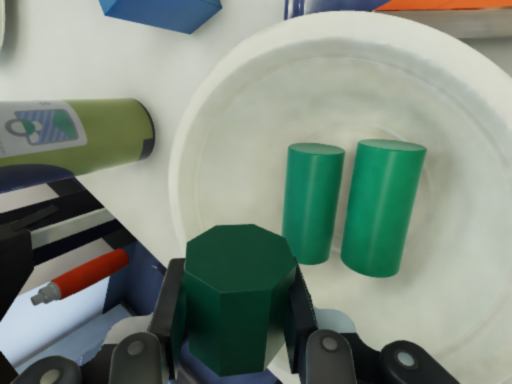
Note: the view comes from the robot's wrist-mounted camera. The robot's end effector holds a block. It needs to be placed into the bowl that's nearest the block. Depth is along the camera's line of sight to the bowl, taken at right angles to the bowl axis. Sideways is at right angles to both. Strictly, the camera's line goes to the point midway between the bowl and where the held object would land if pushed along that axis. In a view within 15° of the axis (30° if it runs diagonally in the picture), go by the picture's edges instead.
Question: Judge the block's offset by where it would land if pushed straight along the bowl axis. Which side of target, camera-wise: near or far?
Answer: Far.
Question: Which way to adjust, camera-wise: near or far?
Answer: Near.
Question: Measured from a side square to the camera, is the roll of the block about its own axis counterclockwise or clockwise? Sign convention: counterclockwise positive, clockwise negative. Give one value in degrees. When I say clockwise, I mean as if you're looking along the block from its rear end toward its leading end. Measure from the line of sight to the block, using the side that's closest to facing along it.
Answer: 32
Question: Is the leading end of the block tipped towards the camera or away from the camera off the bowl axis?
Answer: towards
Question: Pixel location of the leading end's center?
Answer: (265, 269)
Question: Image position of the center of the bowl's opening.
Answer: (307, 234)
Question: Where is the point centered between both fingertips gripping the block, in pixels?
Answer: (233, 275)
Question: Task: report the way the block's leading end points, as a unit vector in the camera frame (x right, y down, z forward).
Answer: [0.59, -0.32, 0.74]
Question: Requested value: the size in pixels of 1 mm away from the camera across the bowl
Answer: 2.1
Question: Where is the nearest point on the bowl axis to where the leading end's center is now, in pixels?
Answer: (302, 239)
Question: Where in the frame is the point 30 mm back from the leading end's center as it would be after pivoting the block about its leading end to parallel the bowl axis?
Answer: (223, 309)
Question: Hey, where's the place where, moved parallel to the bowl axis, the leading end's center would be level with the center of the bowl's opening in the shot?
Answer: (271, 264)
